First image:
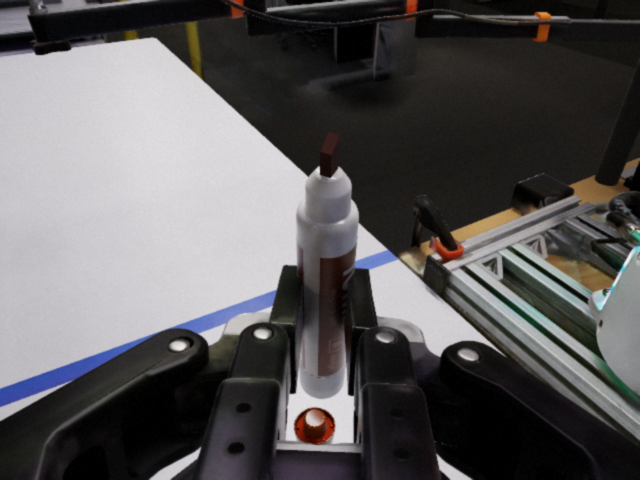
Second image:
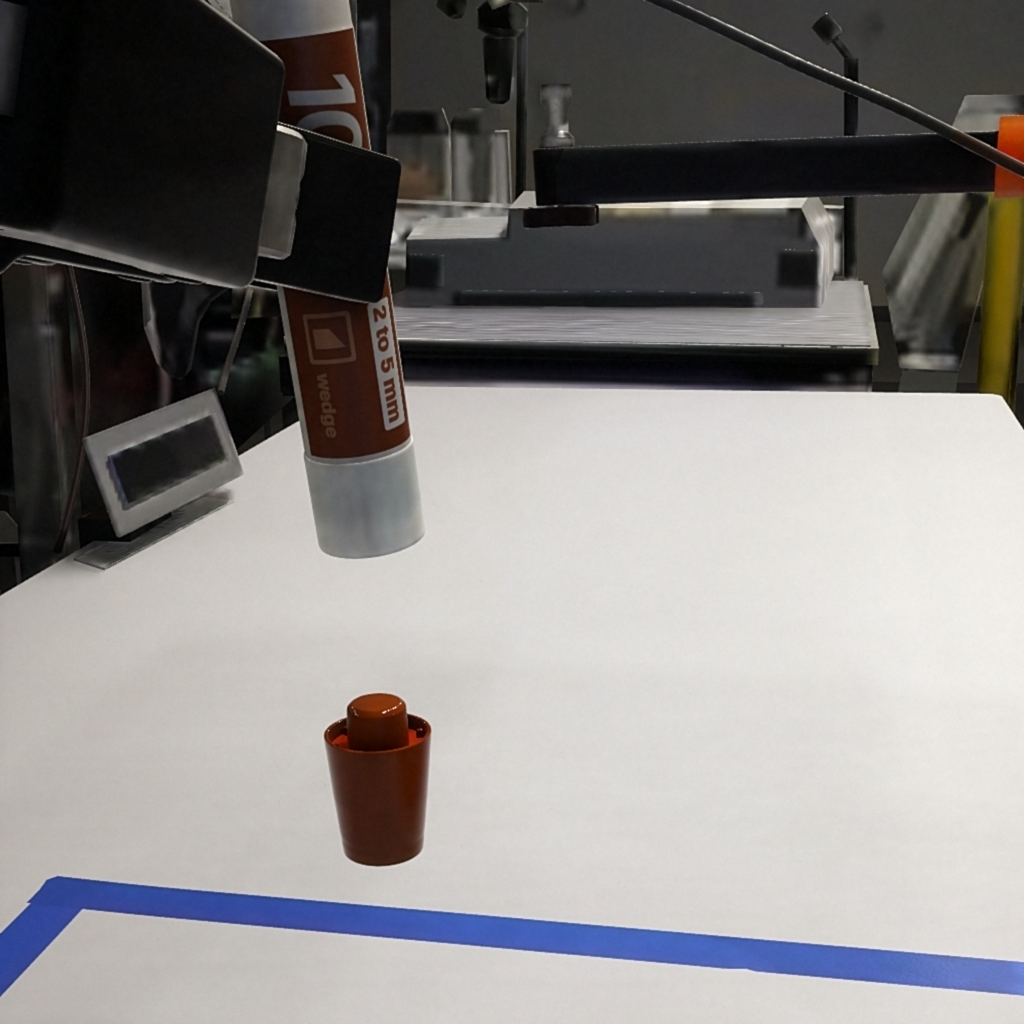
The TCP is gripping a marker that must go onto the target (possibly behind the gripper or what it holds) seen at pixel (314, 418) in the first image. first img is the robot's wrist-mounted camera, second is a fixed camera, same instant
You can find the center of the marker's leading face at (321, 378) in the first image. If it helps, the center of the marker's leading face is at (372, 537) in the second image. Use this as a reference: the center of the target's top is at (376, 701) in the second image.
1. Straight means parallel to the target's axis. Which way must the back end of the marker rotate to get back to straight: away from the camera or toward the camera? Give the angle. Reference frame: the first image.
Away from the camera, 8.6°

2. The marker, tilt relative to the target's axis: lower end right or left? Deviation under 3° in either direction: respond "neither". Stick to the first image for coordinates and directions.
neither

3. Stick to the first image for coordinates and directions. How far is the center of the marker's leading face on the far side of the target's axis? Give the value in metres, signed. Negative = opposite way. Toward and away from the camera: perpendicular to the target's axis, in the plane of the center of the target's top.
-0.0021

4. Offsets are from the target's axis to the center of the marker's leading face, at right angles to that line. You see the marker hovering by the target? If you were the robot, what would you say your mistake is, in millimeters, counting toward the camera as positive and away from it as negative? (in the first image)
+2.1 mm
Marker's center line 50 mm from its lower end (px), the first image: (324, 302)
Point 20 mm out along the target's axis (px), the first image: (314, 390)
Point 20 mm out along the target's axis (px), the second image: (371, 592)
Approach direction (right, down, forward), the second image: [0.02, 0.97, 0.25]
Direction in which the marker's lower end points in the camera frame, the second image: [0.11, 0.93, 0.36]
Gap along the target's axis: 0.0307 m
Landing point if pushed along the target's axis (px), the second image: (380, 709)
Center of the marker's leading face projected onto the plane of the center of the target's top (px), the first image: (321, 422)
